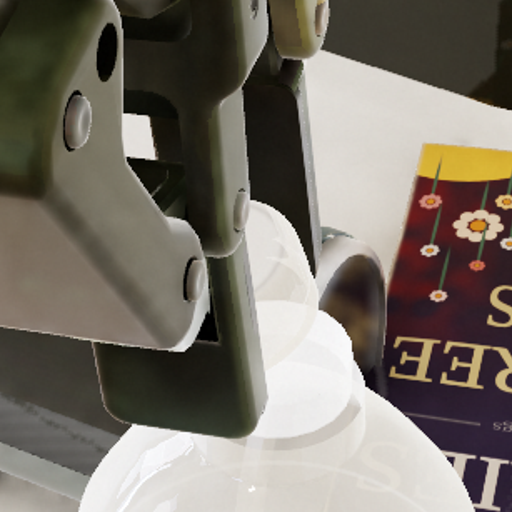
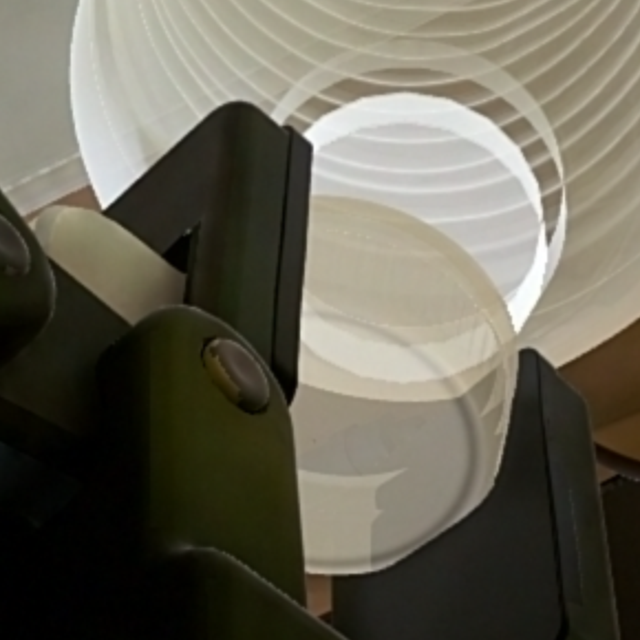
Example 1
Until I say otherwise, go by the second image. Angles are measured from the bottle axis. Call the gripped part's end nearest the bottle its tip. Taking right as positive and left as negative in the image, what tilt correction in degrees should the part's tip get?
-5°
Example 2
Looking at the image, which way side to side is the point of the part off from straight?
Right
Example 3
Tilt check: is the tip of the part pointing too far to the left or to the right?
right
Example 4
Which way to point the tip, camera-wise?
Away from the camera.
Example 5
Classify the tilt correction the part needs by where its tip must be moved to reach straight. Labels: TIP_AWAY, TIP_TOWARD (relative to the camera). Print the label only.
TIP_AWAY
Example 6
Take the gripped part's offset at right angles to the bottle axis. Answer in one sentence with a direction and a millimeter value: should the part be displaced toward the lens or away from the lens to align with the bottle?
It should be displaced 5.8 mm toward the lens.
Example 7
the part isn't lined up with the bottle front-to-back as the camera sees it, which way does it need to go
forward, toward the camera
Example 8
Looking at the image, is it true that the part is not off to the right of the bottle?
Yes
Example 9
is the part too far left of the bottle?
yes
